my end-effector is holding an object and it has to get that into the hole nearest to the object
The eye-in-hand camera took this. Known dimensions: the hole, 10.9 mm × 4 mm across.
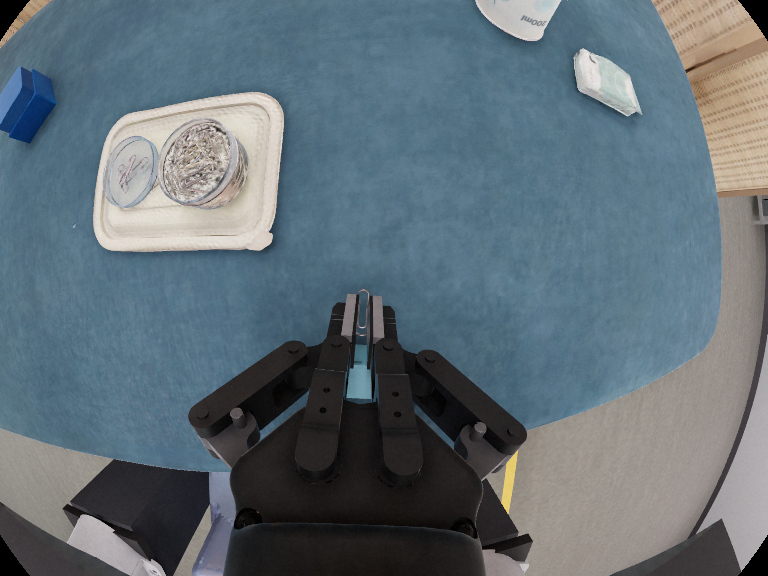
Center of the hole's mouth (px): [359, 362]
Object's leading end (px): [361, 336]
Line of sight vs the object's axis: 69°
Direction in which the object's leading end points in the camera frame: [-0.08, 0.98, 0.20]

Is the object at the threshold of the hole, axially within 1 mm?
No
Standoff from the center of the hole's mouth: 18.0 mm
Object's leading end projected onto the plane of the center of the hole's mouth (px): [359, 364]
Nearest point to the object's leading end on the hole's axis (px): [361, 334]
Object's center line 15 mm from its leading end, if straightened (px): [363, 311]

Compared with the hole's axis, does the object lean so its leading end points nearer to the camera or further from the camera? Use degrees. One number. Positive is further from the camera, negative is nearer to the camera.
6

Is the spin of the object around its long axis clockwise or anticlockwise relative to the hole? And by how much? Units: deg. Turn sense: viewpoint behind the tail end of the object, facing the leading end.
Unclear from this view: somewhere between 11° clockwise and 24° anticlockwise. A closer look or another angle would help.

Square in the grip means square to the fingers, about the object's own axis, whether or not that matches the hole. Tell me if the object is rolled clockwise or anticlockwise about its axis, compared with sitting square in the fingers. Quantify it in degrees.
Can't tell exactly from this view: somewhere between 3° clockwise and 32° anticlockwise. I'd look again from closer, or from another side.

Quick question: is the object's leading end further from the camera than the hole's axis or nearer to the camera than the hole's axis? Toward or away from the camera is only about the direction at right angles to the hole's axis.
Nearer

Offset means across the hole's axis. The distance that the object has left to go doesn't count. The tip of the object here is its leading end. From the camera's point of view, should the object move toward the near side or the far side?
Toward the far side.
